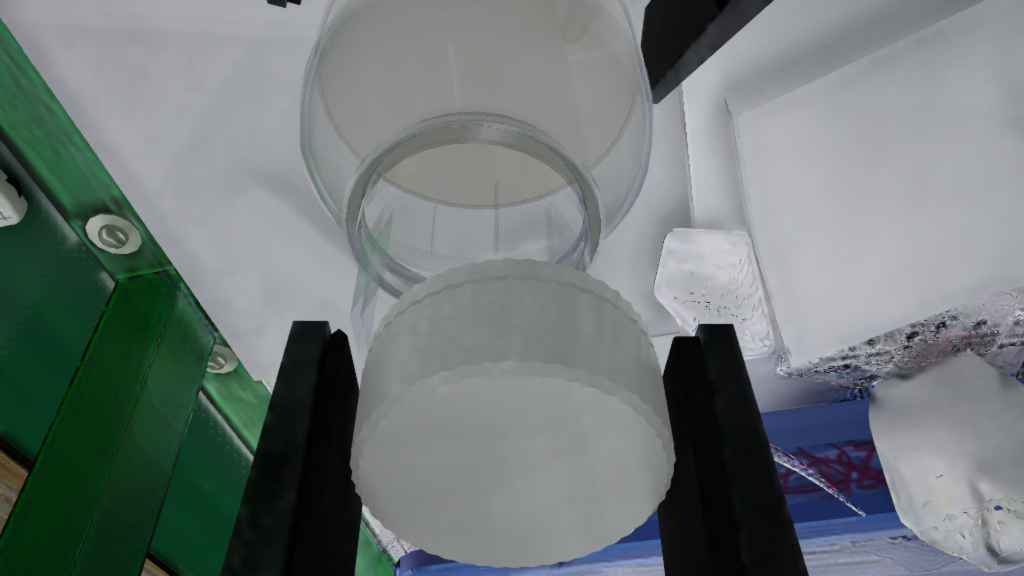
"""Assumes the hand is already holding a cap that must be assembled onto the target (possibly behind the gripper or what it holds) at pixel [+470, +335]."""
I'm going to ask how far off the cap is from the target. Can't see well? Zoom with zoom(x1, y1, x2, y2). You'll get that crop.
zoom(300, 66, 810, 576)
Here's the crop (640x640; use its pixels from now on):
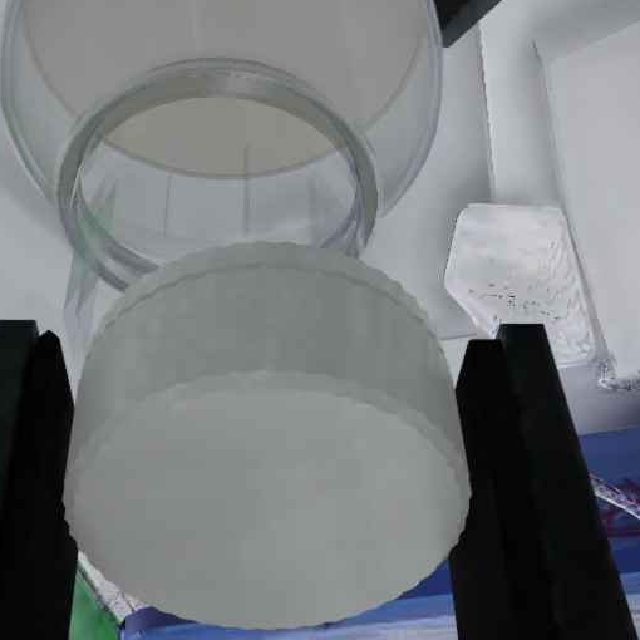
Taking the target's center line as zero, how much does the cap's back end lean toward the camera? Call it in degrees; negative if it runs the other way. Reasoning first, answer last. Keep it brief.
Leading end at x=265, y=381
10 mm back along its center line: x=266, y=453
If it were straight, that would be at x=266, y=458
The difference has a component of 5.3 px toward the camera
At about 5.88 px/mm, that's 5.3 / 5.88 = 0.9 mm
Its back end leans asin(0.9 / 10) = 5° that way, so its leading end points away from the camera
=> 5
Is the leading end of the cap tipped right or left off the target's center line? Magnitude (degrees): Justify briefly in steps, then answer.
Leading end at x=265, y=381
10 mm back along its center line: x=266, y=453
If it were straight, that would be at x=266, y=458
The difference has a component of 0.0 px right
At about 10.0 px/mm, that's 0.0 / 10.0 = 0.0 mm
Its back end leans asin(0.0 / 10) = 0° that way
=> 0 deg
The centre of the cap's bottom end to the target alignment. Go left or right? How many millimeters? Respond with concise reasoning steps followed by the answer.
Leading end at x=265, y=381, target at x=213, y=338
Gap along the axis ≈ 6.0 mm
Pushed straight on, it lands at x=264, y=339
Its miss has a component of 51.3 px right
Scale that way ≈ 9.02 px/mm
Offset = 51.3 / 9.02 = 5.7 mm
=> 5.7 mm left
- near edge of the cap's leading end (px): x=270, y=239
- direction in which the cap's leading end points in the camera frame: [-0.01, -0.64, 0.77]
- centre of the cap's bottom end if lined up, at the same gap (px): x=212, y=380
